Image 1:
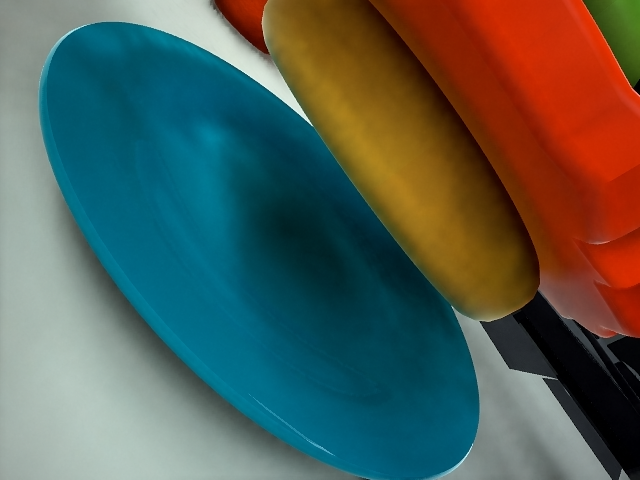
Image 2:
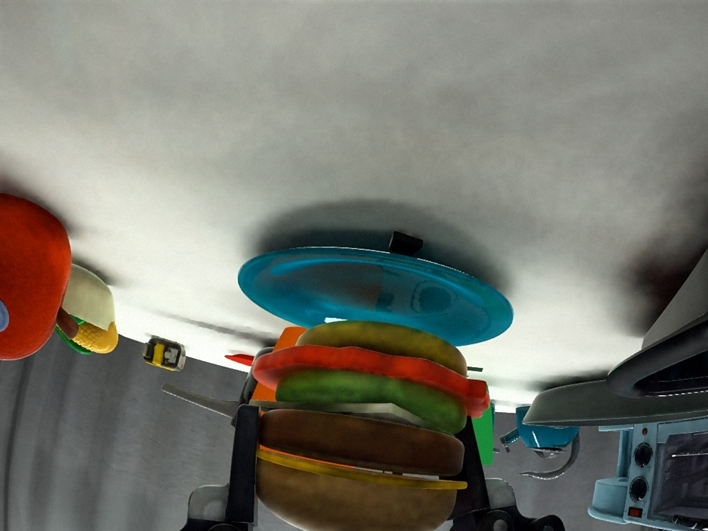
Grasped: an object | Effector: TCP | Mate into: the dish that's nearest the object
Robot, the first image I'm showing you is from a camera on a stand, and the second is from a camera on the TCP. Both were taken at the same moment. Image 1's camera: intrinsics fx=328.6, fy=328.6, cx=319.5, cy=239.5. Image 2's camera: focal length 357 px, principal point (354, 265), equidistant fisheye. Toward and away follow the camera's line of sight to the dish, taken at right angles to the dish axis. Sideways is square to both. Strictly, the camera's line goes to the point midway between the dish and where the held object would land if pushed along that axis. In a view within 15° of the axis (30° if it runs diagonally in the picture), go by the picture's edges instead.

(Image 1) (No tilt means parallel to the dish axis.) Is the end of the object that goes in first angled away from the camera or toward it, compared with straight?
toward

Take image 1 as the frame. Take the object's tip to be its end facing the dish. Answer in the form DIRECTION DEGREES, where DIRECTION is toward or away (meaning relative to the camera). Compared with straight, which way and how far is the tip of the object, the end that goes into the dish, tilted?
toward 6.4

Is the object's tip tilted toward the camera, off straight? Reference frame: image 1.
Yes.

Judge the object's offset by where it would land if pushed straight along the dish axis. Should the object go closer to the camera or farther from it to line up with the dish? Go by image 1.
Farther

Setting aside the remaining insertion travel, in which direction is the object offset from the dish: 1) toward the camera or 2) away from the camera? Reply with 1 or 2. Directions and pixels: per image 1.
1

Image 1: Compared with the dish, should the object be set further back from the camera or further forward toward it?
Further back

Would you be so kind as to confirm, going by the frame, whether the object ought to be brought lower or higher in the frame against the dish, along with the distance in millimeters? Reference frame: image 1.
Higher, 1.2 mm

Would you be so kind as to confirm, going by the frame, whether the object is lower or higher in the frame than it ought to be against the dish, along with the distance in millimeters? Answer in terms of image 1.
Lower, 1.2 mm

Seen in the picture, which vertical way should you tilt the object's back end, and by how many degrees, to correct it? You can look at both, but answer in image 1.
Up, 6.4°

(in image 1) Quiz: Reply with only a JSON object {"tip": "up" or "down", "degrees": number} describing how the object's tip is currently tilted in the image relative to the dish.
{"tip": "up", "degrees": 6.4}
